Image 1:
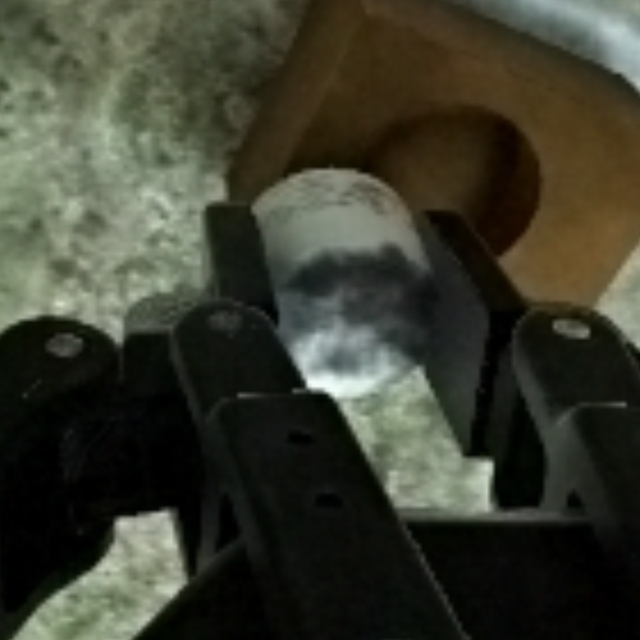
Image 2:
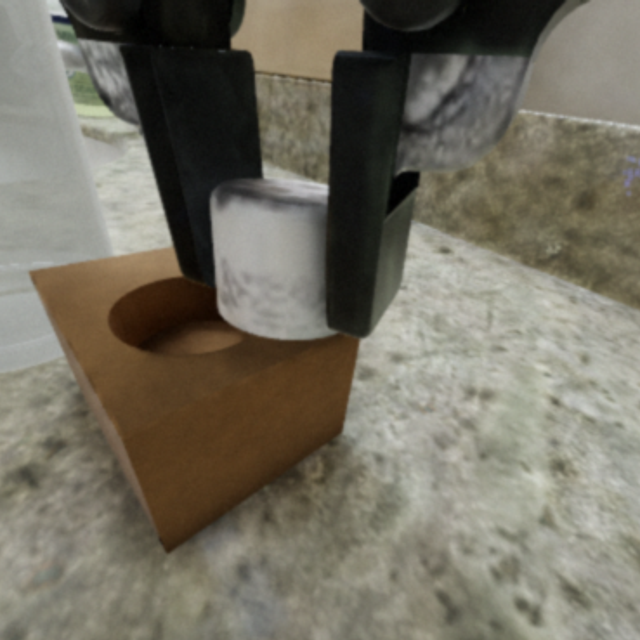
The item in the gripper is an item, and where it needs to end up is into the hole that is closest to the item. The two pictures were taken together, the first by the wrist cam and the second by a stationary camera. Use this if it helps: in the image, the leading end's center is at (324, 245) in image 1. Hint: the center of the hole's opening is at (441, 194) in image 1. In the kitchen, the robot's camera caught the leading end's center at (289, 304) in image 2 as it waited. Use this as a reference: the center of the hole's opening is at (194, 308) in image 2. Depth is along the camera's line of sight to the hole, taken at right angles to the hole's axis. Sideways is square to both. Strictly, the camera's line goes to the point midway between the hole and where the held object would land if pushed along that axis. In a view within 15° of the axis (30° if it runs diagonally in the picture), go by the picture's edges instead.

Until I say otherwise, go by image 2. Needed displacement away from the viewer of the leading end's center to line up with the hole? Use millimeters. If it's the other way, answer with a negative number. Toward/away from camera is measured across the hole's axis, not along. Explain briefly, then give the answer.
Image 2: leading end at (289, 304), hole at (194, 308)
Image 1: leading end at (324, 245), hole at (441, 194)
Let g be the gap along the axis, d the offset away from image 2's camera, and s the offset to the right in image 2
s ≈ 19.4 mm
In image 2 it looks -0.9 mm out along the axis: 0.86 g + 0.5 d - 0.07 s = -0.9
In image 1 it looks 0.1 mm out along the axis: 0.49 g + 0.86 d + 0.14 s = 0.1
Solving: g = 3.4 mm, d = -5.0 mm
Final answer: 5.0
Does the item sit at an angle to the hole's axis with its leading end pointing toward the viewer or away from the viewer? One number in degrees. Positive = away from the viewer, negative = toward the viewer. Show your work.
If it were straight, the item would be seen about 60° from end-on
It's seen about 65° from end-on
Its rear end leans 65 - 60 = 5° away from the viewer, so its leading end points toward the viewer
Final answer: -5
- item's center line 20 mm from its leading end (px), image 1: (344, 322)
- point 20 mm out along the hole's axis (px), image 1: (470, 256)
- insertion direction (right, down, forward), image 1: [0.03, -0.43, 0.90]
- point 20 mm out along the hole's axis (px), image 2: (179, 211)
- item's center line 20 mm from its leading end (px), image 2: (294, 202)
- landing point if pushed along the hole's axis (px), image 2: (289, 318)
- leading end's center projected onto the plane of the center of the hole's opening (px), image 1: (322, 235)
